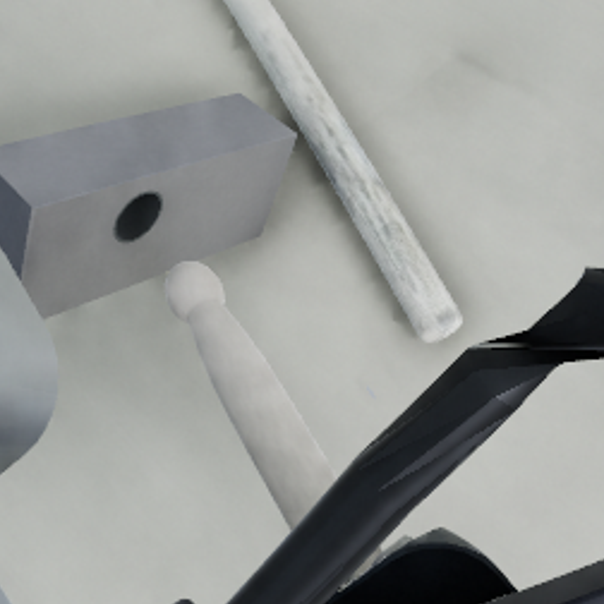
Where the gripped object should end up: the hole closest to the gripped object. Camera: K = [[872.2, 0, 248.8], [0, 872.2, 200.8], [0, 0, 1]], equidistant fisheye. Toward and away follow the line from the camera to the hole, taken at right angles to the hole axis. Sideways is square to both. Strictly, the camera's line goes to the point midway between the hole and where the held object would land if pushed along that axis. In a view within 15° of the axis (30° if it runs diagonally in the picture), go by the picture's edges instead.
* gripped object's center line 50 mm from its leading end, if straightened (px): (315, 388)
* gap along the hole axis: 18.9 mm
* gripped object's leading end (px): (180, 268)
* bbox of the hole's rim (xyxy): [116, 193, 160, 240]
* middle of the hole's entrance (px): (138, 217)
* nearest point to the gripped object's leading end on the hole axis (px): (183, 257)
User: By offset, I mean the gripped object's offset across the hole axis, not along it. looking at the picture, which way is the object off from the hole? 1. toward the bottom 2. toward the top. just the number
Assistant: 1
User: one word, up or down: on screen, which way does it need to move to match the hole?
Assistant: up
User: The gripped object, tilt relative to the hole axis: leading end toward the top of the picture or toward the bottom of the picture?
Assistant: up
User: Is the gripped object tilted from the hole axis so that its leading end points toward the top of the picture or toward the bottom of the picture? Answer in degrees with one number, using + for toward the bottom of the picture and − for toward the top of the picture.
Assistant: -14.0
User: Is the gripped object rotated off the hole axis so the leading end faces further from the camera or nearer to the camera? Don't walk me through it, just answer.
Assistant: further
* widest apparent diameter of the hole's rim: 57 px
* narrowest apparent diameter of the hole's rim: 31 px
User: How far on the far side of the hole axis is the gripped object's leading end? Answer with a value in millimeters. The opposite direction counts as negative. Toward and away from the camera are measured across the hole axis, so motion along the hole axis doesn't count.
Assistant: 3.0
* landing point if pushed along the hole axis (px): (136, 228)
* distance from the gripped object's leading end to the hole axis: 4.1 mm
